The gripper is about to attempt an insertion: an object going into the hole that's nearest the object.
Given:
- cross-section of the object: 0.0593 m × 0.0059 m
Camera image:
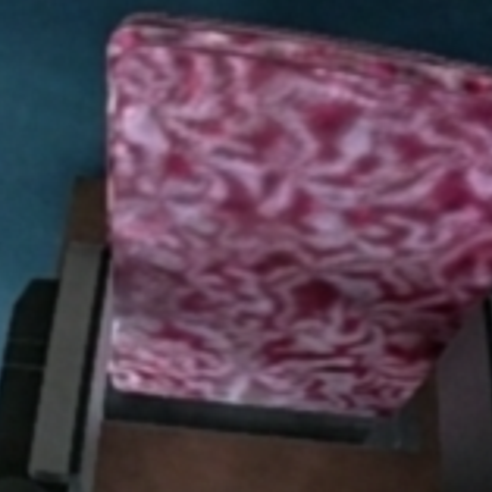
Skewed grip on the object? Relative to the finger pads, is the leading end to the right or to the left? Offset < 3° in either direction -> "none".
none
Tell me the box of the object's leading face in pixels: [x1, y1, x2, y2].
[116, 364, 389, 418]
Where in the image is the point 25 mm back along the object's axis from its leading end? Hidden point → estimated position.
(277,331)
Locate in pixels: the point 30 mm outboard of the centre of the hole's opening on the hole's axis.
(276,339)
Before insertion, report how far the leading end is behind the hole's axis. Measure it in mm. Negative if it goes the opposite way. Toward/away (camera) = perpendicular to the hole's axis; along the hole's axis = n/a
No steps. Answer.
3
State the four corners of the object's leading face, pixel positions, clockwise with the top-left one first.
(120,364), (389,392), (389,418), (116,391)
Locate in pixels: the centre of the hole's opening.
(249,410)
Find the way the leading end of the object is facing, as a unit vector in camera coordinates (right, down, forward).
[-0.15, 0.40, 0.90]
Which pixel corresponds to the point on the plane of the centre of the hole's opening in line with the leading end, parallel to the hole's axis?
(254,398)
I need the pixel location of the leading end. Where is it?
(256,392)
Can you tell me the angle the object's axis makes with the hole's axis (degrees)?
1°
